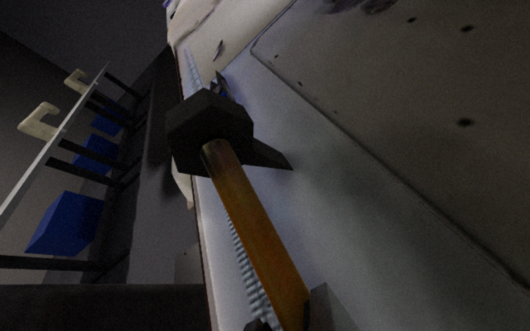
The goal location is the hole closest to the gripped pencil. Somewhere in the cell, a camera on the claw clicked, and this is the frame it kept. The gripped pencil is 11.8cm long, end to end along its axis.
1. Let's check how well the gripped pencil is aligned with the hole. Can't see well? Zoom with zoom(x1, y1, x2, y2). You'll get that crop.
zoom(150, 80, 300, 230)
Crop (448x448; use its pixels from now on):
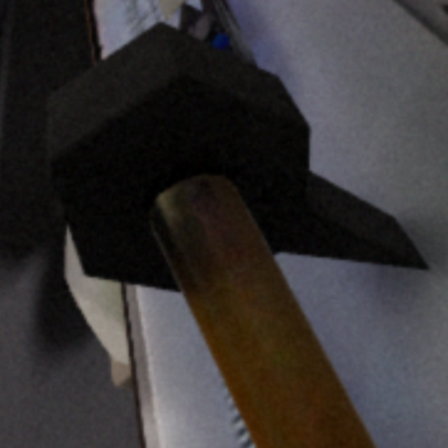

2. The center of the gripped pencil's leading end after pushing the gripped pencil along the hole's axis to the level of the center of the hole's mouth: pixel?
(185, 181)

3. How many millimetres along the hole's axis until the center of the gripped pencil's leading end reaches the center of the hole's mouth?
4.1 mm

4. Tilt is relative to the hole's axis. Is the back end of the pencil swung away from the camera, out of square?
Yes

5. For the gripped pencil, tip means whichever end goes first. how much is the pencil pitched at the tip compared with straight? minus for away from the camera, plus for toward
+17°

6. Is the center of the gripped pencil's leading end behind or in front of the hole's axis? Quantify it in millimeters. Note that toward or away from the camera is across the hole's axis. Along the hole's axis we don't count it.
in front, 4.3 mm

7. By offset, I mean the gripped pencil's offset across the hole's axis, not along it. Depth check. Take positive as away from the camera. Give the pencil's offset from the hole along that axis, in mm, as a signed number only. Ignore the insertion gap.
-4.3

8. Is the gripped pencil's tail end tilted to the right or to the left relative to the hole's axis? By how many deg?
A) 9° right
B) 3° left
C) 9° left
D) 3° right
A

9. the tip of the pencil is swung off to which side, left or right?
left

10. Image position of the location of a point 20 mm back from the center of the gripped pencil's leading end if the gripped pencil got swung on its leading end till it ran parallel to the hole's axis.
(223, 312)

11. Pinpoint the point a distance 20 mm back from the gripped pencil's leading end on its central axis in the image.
(257, 330)

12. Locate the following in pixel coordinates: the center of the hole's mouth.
(196, 205)

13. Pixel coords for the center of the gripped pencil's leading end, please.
(190, 199)

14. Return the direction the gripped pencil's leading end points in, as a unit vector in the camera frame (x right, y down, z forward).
[-0.49, -0.78, 0.39]
